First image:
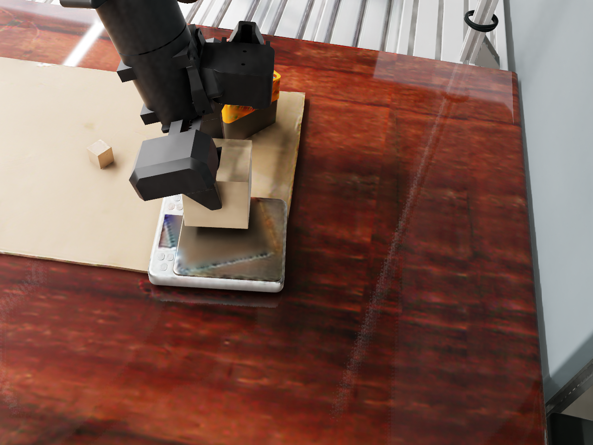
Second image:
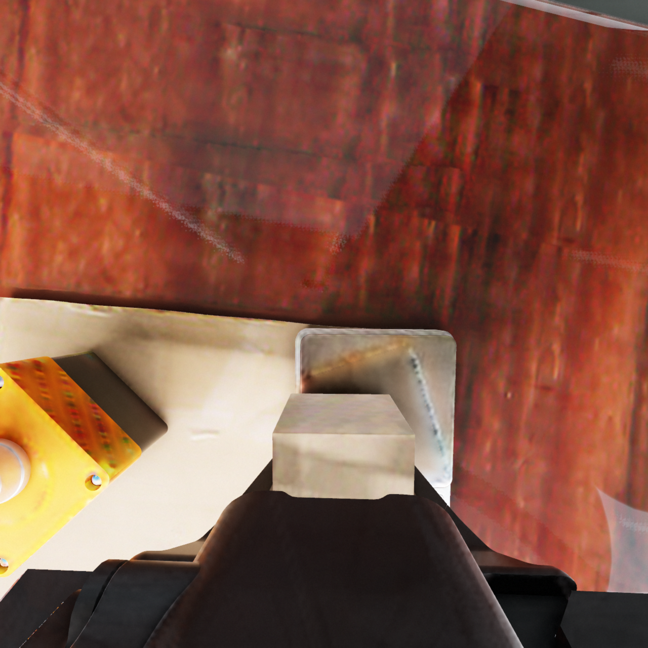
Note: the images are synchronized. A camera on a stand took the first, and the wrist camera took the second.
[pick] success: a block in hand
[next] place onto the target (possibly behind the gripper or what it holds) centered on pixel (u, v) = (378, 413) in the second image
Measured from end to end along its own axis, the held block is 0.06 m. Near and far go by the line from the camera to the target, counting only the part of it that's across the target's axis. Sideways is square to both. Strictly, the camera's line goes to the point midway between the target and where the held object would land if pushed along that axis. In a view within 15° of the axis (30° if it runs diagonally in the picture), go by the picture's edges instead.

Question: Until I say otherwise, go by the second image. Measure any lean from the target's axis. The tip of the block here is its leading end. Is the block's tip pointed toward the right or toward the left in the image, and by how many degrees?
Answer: Toward the right, 4°

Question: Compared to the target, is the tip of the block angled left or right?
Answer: Right.

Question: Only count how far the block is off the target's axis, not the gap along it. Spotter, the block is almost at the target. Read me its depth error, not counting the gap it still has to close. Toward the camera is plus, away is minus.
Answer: -2.4 mm

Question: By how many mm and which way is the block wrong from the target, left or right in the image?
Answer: 29.2 mm left
